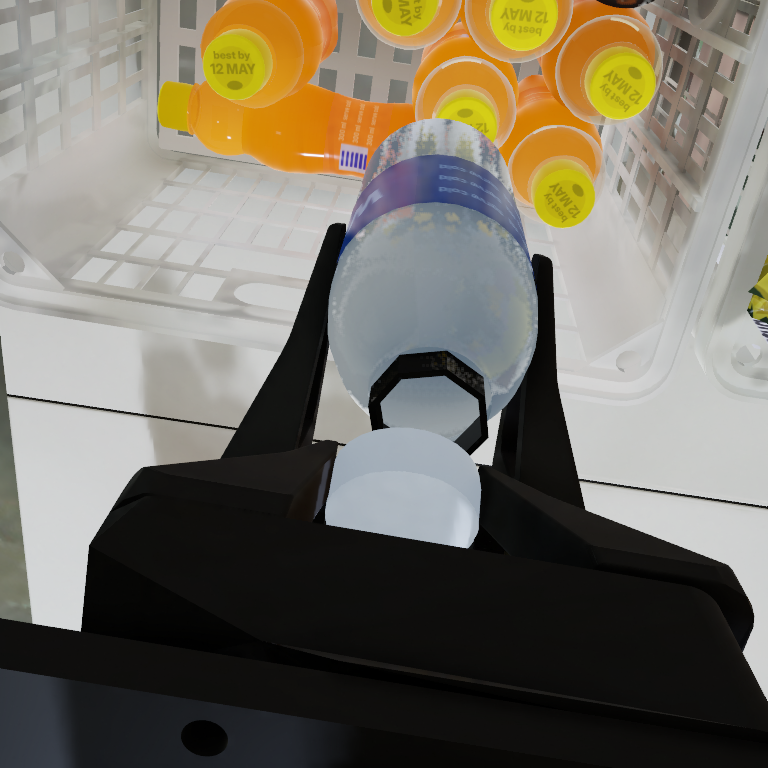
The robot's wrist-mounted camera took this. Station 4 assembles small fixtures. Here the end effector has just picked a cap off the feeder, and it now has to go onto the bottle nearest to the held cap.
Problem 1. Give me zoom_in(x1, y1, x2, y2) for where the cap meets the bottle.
zoom_in(280, 300, 560, 580)
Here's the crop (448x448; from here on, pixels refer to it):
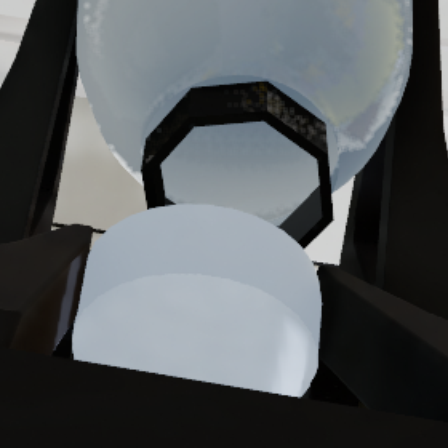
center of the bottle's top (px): (237, 195)
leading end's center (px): (200, 286)
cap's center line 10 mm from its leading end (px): (194, 349)
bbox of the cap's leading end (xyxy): [82, 203, 320, 359]
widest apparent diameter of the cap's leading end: 238 px
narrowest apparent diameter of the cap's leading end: 156 px
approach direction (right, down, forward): [0.08, -0.49, 0.87]
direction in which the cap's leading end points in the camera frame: [0.09, -0.68, 0.73]
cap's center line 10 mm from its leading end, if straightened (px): (196, 335)
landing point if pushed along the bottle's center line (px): (203, 258)

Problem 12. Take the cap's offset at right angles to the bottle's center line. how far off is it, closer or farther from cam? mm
farther, 9.8 mm

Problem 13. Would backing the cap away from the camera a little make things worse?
Yes

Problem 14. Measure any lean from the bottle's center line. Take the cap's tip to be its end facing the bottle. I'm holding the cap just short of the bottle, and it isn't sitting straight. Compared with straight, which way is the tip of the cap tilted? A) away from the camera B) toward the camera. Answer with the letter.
B
